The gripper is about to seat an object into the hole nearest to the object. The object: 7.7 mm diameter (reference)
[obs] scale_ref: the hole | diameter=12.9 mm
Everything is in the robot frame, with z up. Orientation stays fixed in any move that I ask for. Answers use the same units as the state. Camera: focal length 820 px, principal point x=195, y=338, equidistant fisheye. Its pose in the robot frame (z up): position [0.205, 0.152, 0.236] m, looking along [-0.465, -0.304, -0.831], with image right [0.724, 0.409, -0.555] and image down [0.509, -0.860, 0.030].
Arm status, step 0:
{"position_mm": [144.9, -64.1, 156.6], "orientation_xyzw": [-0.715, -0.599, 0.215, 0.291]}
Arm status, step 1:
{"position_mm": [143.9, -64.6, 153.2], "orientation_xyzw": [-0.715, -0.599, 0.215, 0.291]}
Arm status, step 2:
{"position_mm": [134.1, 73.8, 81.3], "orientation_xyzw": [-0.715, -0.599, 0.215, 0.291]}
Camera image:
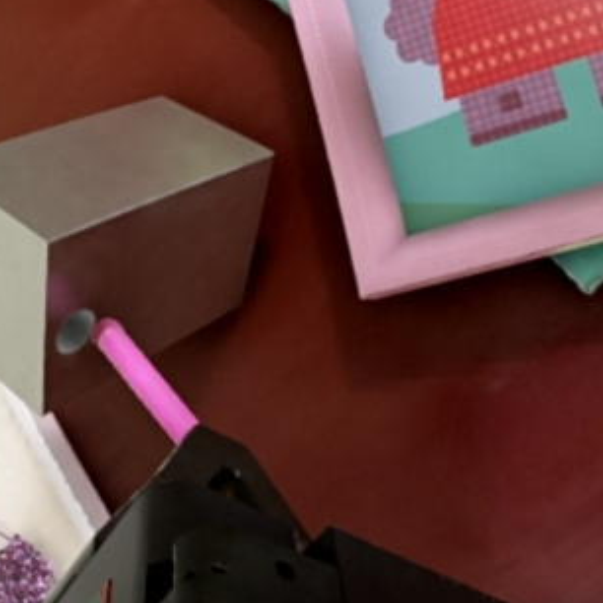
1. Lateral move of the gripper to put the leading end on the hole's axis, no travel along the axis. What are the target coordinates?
[134.1, 68.6, 82.0]
